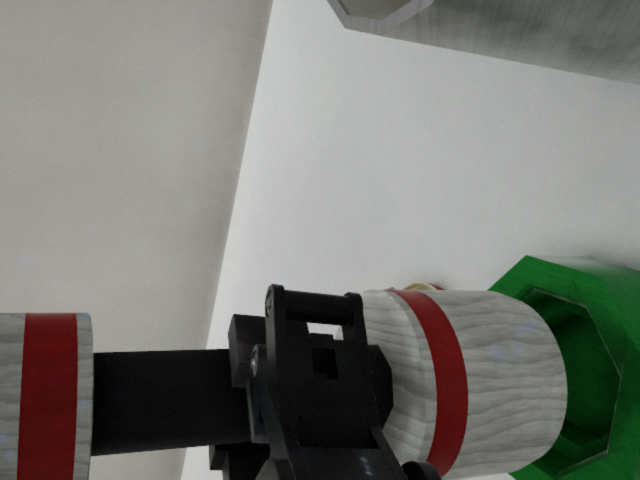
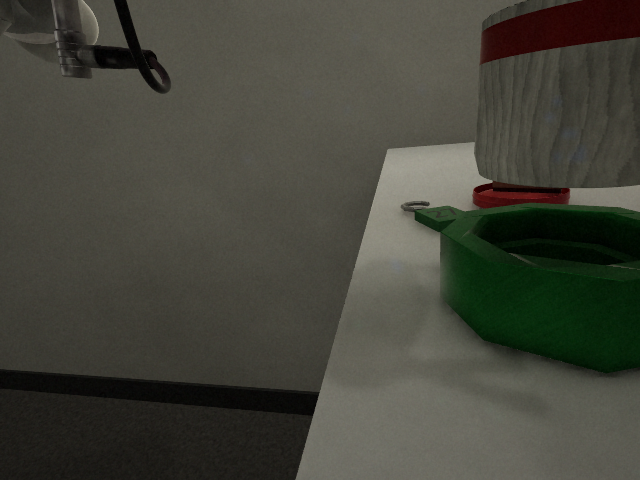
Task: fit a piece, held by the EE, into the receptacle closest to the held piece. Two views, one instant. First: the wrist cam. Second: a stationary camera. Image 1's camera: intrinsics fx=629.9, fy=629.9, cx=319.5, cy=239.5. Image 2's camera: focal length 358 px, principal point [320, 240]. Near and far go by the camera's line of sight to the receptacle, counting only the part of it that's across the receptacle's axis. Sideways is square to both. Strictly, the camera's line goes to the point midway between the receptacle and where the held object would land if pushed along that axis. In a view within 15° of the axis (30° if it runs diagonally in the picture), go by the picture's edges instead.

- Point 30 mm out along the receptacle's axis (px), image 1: [466, 384]
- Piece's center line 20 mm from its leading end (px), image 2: [571, 106]
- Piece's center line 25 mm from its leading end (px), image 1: [436, 382]
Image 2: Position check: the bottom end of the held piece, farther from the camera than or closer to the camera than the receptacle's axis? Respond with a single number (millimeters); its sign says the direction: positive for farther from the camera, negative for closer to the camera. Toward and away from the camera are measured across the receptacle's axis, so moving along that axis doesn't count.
-8
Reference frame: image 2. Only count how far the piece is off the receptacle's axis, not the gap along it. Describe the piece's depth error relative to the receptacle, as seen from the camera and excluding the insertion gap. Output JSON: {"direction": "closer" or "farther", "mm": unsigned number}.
{"direction": "closer", "mm": 8}
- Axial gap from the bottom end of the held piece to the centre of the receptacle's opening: 22 mm
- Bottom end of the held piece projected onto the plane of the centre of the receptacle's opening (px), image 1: [559, 373]
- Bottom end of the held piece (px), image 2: [561, 172]
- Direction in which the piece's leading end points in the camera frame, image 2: [0.08, 0.94, 0.33]
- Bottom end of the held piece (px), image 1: [506, 378]
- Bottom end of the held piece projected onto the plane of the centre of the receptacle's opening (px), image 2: [554, 236]
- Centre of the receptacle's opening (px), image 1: [541, 378]
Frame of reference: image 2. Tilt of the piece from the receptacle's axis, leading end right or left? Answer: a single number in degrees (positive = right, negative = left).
-1.1
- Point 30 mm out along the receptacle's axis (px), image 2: [575, 142]
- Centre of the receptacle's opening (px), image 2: [563, 230]
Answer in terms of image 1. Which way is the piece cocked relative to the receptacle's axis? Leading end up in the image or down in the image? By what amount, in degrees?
0.9° down
